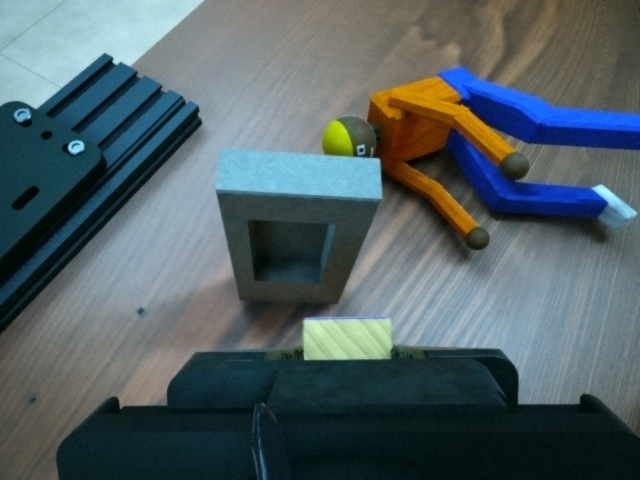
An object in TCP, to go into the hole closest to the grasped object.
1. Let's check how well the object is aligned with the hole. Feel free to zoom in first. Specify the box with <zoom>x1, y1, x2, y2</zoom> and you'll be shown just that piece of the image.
<zoom>170, 140, 510, 480</zoom>
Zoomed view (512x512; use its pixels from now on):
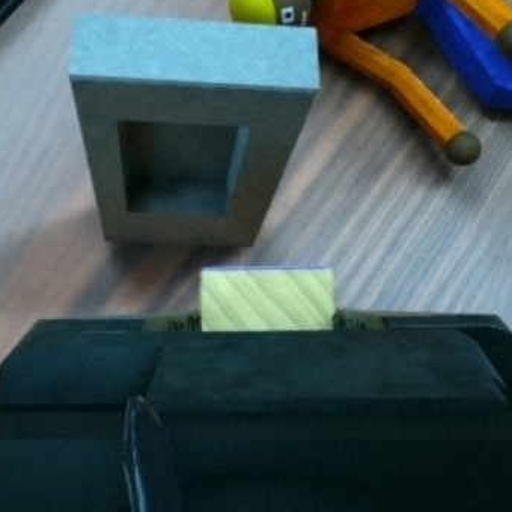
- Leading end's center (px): (269, 296)
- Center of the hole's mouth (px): (180, 175)
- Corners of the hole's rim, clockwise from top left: (116, 119), (250, 126), (226, 216), (126, 212)
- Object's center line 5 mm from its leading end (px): (269, 314)
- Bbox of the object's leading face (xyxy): [199, 264, 333, 319]
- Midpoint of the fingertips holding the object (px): (269, 334)
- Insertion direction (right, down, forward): [0.01, -0.90, 0.43]
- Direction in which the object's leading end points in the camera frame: [0.00, -0.91, 0.42]
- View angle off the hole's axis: 67°
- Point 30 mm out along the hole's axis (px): (175, 278)
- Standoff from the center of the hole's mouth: 32.6 mm
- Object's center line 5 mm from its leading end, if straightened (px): (269, 314)

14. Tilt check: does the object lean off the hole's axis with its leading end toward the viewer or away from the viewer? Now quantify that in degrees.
1° toward

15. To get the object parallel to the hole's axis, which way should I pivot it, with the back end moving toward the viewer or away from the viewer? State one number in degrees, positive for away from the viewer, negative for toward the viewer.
-1

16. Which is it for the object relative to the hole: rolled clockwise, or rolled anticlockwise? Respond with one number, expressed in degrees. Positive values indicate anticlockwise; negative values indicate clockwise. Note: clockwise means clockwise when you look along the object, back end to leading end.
10

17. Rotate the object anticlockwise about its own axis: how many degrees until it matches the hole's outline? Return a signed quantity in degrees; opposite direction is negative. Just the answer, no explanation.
-10

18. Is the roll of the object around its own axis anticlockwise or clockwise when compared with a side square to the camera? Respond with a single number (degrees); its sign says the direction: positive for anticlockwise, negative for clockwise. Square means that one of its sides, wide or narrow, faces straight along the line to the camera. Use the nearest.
1

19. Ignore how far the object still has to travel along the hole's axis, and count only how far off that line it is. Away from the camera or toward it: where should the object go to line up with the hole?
Toward it

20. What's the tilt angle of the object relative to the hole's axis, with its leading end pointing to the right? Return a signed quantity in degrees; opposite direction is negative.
0

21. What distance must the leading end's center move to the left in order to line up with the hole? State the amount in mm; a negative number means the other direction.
25.6

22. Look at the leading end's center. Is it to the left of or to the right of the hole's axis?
Right
